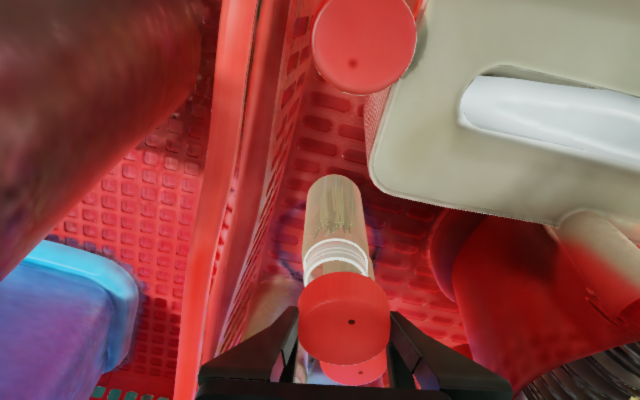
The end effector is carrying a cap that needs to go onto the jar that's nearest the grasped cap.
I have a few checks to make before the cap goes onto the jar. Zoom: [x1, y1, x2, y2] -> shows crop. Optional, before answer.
[260, 190, 440, 370]
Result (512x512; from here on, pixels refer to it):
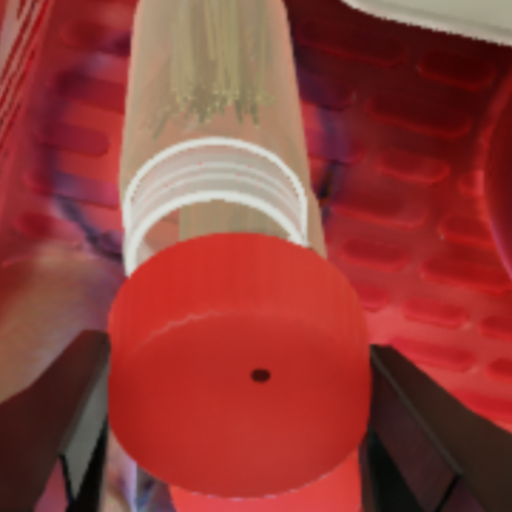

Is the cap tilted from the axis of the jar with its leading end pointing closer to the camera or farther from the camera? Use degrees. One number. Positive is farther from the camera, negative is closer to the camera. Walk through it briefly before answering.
Leading end at (236, 333)
10 mm back along its center line: (237, 378)
If it were straight, that would be at (238, 378)
The difference has a component of 0.2 px farther from the camera
At about 4.67 px/mm, that's 0.2 / 4.67 = 0.0 mm
Its back end leans asin(0.0 / 10) = 0° that way
Final answer: 0

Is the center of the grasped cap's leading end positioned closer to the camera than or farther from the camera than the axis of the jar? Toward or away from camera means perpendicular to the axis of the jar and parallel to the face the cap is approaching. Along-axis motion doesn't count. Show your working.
Leading end at (236, 333), jar at (216, 267)
Gap along the axis ≈ 27.5 mm
Pushed straight on, it lands at (232, 229)
Its miss has a component of 37.2 px closer to the camera
Scale that way ≈ 4.21 px/mm
Offset = 37.2 / 4.21 = 8.8 mm
Final answer: closer
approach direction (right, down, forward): [0.02, -0.48, 0.88]
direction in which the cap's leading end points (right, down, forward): [0.03, -0.48, 0.88]
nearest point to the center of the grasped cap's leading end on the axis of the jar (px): (218, 373)
